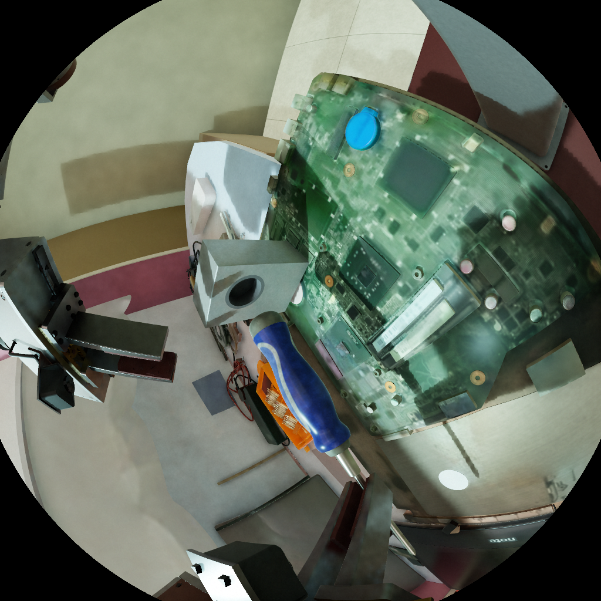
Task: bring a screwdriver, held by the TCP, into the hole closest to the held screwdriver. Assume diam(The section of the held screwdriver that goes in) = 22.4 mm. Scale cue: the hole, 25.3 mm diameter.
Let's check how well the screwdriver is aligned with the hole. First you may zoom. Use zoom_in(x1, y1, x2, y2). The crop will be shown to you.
zoom_in(220, 240, 410, 430)
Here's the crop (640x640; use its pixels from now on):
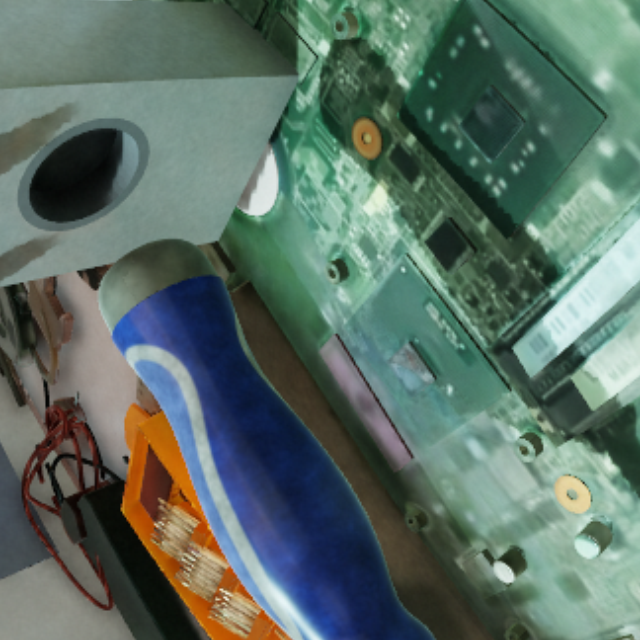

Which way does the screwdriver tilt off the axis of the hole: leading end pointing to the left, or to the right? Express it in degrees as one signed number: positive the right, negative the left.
6

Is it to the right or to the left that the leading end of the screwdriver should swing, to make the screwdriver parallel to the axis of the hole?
left

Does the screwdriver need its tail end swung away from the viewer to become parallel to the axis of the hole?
no

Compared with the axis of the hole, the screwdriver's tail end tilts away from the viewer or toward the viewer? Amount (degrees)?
away, 7 degrees

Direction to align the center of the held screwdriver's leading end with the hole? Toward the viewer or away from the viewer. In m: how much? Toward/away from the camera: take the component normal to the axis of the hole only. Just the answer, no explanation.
0.000 m

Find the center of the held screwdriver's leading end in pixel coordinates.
(139, 258)

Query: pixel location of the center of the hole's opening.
(85, 177)

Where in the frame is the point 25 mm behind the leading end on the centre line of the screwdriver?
(201, 371)

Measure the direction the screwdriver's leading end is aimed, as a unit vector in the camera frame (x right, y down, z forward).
[-0.50, -0.78, 0.39]

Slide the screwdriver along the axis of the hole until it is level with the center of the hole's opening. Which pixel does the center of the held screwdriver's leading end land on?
(84, 177)

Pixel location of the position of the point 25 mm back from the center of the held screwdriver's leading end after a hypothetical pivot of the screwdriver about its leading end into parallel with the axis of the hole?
(211, 359)
